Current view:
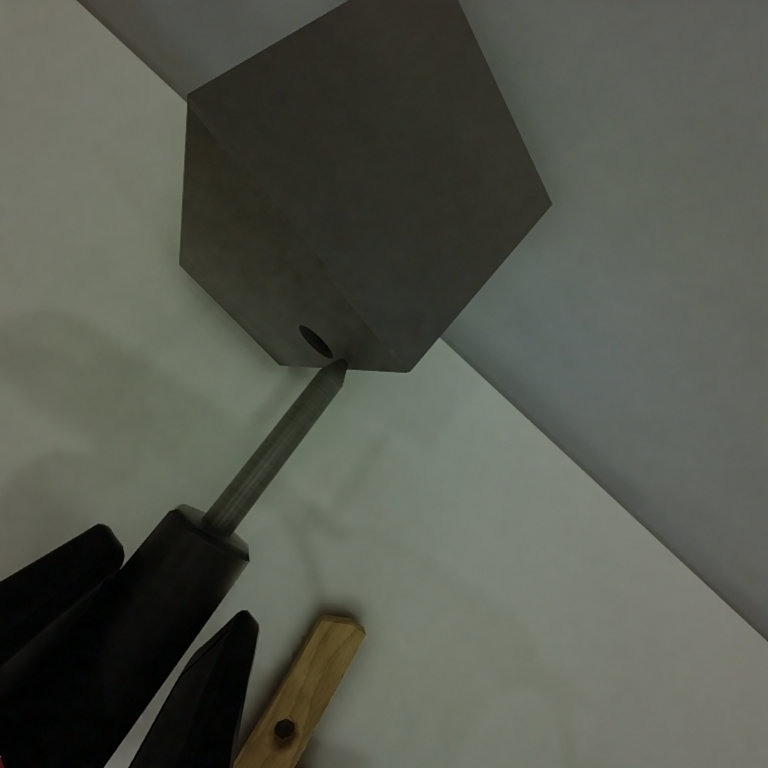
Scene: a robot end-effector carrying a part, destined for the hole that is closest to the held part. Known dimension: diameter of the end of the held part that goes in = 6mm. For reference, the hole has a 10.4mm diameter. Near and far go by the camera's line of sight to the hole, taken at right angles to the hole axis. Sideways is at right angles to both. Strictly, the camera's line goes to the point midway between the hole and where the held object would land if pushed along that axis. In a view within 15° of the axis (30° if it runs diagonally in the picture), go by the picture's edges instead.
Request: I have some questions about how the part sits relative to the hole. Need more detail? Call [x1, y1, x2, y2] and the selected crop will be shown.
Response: [200, 260, 450, 510]
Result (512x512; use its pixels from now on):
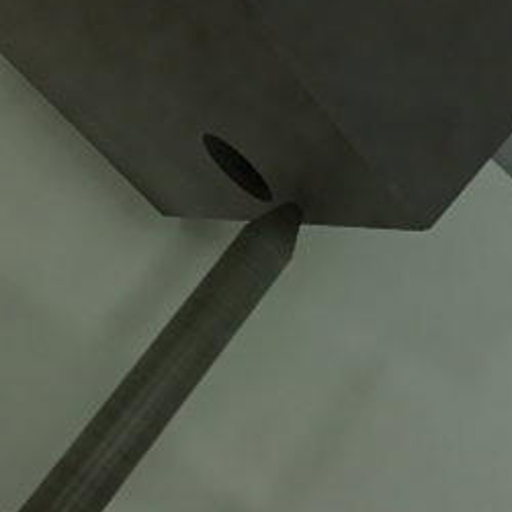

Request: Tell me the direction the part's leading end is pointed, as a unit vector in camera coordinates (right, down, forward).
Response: [0.54, -0.77, 0.35]

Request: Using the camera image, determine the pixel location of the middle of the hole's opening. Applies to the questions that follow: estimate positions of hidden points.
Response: (237, 168)

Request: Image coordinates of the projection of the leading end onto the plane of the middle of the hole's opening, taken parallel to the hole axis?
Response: (299, 203)

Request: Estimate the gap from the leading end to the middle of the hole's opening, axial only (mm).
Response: 0.4

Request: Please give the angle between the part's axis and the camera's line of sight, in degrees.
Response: 70

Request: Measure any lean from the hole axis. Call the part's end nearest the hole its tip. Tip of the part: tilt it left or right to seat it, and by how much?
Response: Right by 5°

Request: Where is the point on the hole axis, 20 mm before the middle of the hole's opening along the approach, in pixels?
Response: (107, 298)

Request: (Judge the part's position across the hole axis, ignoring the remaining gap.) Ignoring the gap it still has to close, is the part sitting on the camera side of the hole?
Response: Yes

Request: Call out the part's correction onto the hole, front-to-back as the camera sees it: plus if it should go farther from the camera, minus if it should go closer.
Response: +6.9 mm

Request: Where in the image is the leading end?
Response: (296, 206)
